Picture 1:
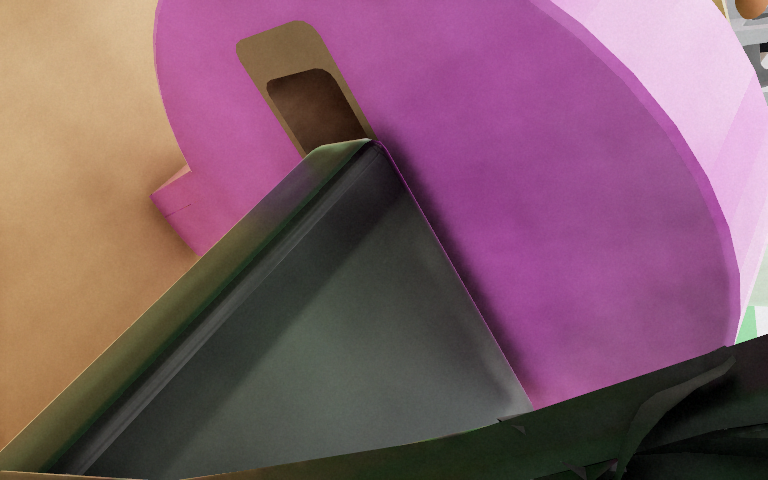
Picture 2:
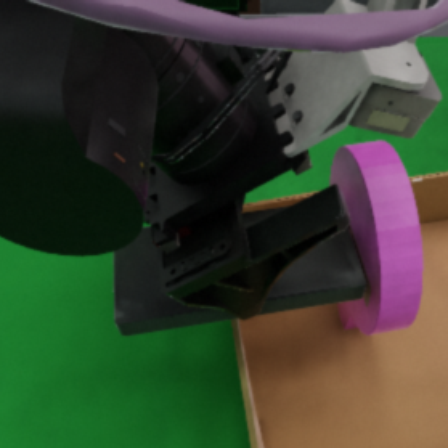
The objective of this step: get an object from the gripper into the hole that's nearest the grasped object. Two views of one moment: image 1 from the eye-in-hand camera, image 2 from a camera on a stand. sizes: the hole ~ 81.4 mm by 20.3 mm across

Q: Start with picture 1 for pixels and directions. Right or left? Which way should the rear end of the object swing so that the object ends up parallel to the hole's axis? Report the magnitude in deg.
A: 0°
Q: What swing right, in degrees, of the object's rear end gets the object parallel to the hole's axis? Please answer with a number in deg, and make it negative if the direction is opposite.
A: 0
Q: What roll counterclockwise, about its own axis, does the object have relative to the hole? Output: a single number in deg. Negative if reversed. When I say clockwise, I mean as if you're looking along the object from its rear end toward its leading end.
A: 2
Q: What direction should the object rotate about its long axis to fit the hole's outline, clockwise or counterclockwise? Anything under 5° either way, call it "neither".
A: neither
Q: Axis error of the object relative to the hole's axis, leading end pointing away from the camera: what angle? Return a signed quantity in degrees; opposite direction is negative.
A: 0
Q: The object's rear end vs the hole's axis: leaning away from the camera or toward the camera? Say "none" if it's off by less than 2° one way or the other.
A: none
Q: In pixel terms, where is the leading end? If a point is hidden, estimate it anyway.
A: (441, 288)
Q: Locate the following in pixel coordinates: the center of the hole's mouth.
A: (390, 238)
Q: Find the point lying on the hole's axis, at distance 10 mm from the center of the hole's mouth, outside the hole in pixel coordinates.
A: (364, 270)
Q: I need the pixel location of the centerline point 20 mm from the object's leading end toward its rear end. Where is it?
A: (390, 360)
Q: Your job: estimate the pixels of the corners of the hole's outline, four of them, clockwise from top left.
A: (260, 82), (327, 65), (497, 366), (432, 352)
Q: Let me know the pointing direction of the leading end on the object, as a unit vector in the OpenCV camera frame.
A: [0.55, -0.66, 0.52]
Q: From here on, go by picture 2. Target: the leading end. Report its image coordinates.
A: (352, 246)
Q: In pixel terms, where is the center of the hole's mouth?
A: (351, 243)
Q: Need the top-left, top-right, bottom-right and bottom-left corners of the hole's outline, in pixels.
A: (338, 192), (367, 280), (364, 297), (336, 211)
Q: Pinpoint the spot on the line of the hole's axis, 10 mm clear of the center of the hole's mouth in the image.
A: (337, 245)
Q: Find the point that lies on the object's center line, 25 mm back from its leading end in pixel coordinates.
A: (316, 252)
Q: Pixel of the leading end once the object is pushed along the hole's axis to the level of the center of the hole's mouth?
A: (356, 245)
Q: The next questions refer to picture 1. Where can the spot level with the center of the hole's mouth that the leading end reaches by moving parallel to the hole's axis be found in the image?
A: (448, 278)
